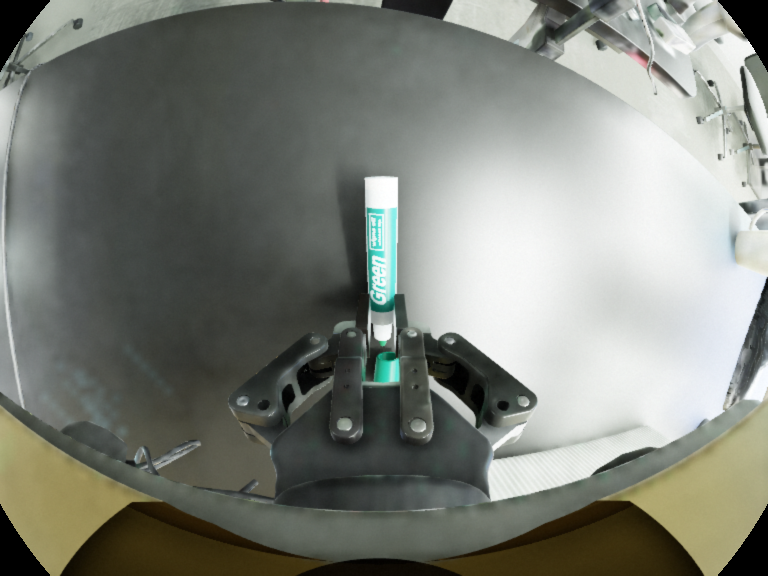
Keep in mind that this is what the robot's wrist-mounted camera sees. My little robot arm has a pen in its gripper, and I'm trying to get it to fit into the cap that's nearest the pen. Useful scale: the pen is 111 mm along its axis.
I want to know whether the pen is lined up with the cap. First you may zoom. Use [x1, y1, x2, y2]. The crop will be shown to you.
[330, 270, 430, 370]
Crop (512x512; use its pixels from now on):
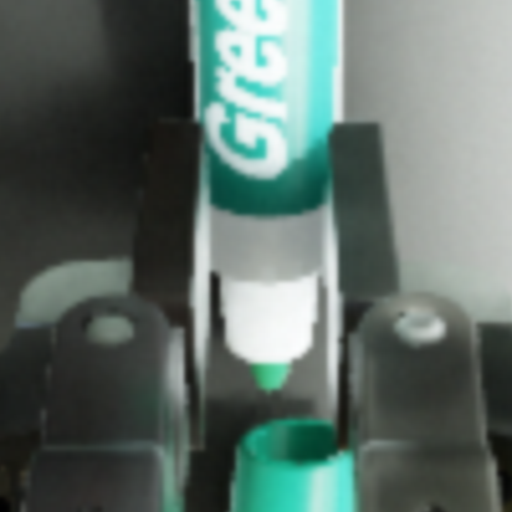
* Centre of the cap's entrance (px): (298, 442)
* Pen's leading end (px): (269, 384)
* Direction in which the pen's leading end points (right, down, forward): [0.01, 0.91, 0.41]
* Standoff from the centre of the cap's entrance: 7.1 mm
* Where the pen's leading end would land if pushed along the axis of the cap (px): (269, 432)
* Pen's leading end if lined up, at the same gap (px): (299, 394)
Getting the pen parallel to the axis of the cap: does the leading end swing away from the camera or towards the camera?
Towards
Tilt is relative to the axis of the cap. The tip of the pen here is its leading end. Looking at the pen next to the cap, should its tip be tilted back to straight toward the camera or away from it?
Its tip should be tilted back toward the camera.
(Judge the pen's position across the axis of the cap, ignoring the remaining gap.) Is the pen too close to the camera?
No.
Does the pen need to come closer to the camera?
Yes.
